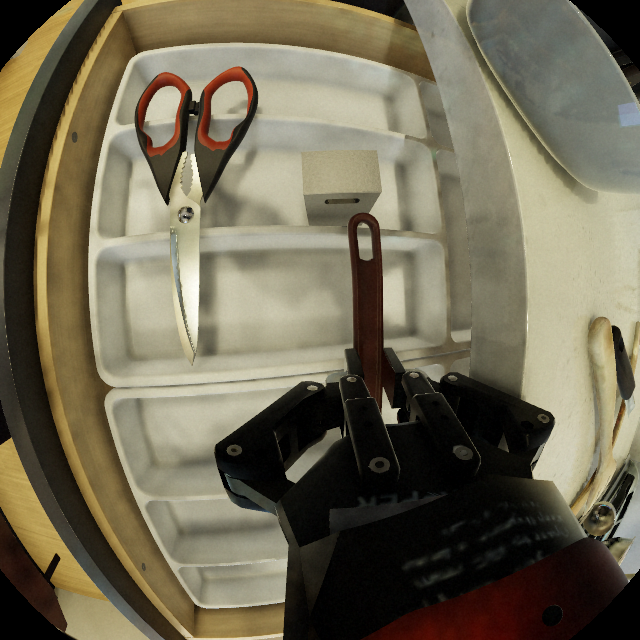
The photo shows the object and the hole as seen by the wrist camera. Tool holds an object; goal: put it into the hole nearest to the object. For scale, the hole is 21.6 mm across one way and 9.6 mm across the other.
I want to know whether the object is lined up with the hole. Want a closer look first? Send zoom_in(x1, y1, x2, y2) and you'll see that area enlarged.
zoom_in(260, 160, 430, 330)
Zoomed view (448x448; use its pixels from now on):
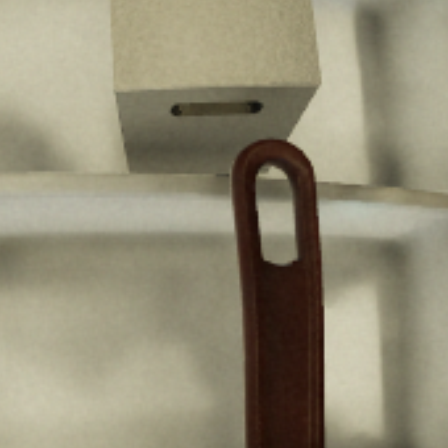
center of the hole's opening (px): (216, 108)
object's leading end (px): (269, 139)
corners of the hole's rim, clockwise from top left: (170, 103), (265, 101), (260, 114), (169, 117)
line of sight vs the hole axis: 71 degrees
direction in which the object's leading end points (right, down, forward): [-0.05, -0.99, -0.10]
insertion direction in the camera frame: [-0.06, -0.99, -0.09]
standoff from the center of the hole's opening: 0.008 m
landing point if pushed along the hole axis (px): (267, 107)
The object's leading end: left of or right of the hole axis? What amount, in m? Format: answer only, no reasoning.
0.012 m right
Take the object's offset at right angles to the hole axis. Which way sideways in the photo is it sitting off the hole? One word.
right
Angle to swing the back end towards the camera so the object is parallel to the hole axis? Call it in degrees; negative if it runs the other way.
0
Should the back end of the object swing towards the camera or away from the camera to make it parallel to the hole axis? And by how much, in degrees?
0 degrees
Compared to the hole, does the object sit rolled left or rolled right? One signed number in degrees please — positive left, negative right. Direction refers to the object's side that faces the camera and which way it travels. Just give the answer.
-8
